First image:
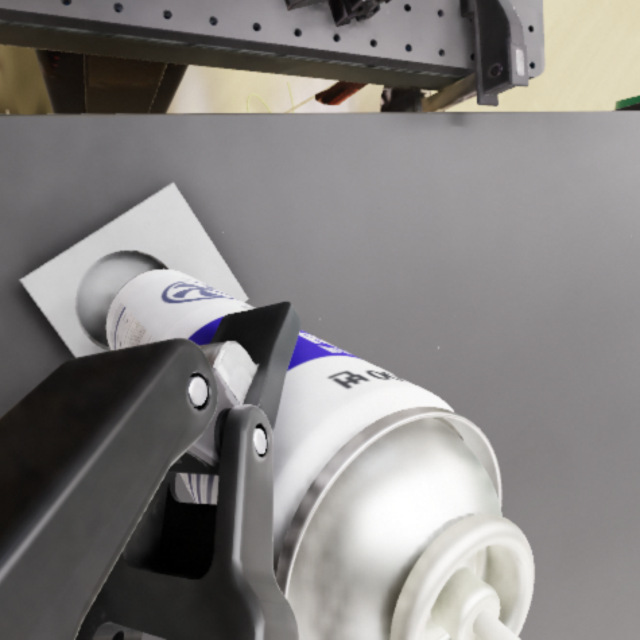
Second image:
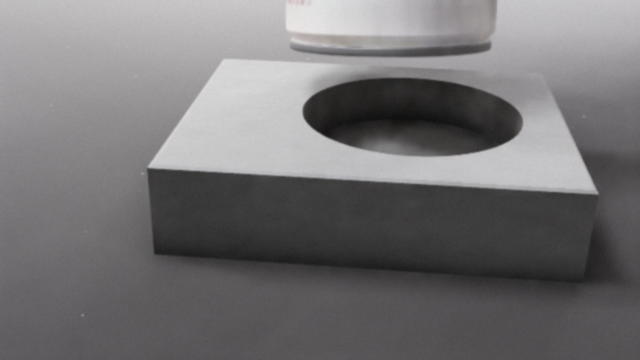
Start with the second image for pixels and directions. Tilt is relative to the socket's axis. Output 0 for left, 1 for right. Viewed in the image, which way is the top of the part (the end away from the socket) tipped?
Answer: 0
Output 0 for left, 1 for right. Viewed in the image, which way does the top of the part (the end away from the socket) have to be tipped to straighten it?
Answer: 1
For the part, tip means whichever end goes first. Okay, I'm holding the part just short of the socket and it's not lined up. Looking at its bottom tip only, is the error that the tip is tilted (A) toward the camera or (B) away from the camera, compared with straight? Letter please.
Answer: A
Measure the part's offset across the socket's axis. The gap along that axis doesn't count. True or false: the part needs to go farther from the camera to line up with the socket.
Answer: False
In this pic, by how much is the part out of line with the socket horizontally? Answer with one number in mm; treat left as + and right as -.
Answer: +7.4 mm
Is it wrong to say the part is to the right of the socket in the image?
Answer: Yes
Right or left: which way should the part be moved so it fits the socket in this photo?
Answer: right
